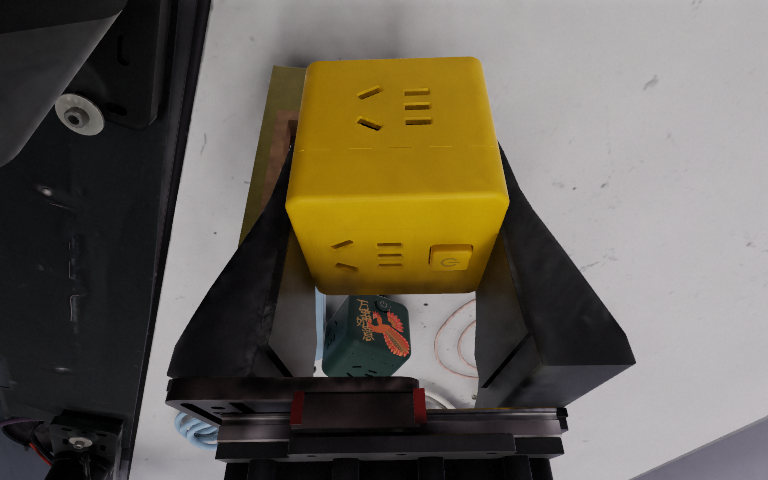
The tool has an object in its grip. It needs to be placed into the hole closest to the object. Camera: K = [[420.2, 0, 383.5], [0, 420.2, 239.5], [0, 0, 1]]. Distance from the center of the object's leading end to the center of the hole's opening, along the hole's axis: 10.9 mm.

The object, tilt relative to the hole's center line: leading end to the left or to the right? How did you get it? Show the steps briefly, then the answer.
Leading end at (396, 231)
50 mm back along its center line: (395, 142)
If it were straight, that would be at (416, 156)
The difference has a component of 22.4 px to the left
At about 3.23 px/mm, that's 22.4 / 3.23 = 6.9 mm
Its tail end leans asin(6.9 / 50) = 8° that way, so its leading end points to the right
=> right

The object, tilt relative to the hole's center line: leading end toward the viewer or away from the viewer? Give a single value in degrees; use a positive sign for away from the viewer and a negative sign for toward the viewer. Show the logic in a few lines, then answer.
If it were straight, the object would be seen about 28° from end-on
It's seen about 33° from end-on
Its tail end leans 33 - 28 = 5° away from the viewer, so its leading end points toward the viewer
=> -5

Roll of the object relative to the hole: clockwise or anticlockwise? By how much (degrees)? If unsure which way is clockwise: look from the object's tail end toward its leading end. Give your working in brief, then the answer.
Across its leading end, its midline runs from (328, 232) to (465, 229)
Matched to the hole, that would run from (328, 231) to (465, 230)
So it's rolled about 1° anticlockwise
=> anticlockwise, 1°

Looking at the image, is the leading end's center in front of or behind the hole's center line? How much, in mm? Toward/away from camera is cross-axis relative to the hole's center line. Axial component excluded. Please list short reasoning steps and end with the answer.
Leading end at (396, 231), hole at (347, 175)
Gap along the axis ≈ 10.9 mm
Pushed straight in, it lands at (393, 242)
Its miss has a component of 60.3 px toward the viewer
Scale that way ≈ 1.92 px/mm
Offset = 60.3 / 1.92 = 31.4 mm
=> in front, 31.4 mm
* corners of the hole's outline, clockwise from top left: (288, 119), (413, 130), (414, 238), (270, 229)
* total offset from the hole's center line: 39.7 mm
